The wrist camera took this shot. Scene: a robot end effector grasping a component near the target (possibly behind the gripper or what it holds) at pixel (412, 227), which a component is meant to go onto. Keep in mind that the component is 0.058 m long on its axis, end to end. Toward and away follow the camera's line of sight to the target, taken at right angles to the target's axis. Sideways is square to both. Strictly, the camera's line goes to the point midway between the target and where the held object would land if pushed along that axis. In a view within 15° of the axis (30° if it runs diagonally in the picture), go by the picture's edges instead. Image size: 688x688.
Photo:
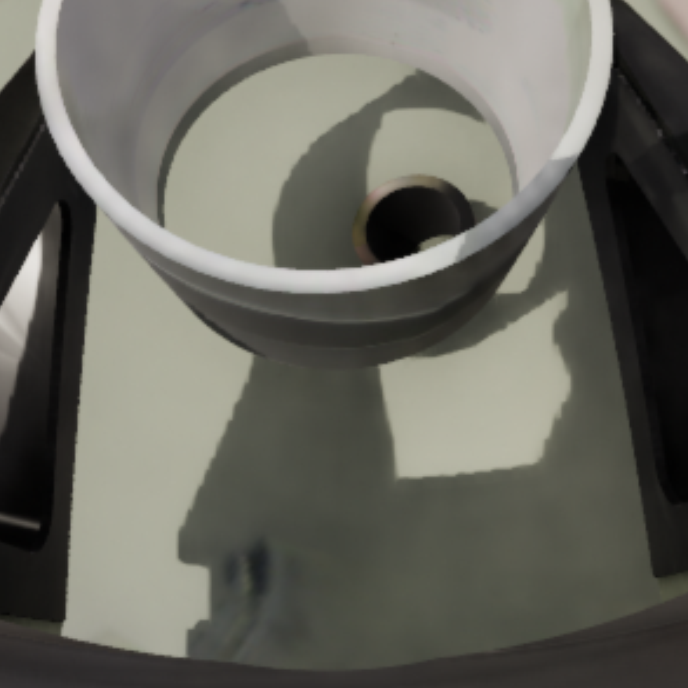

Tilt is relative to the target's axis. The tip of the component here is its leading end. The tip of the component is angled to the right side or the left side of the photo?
It is angled to the left side.
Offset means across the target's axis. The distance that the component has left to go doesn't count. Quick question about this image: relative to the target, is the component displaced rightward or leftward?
It's displaced leftward.
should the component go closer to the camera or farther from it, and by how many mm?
closer to the camera, 8.4 mm
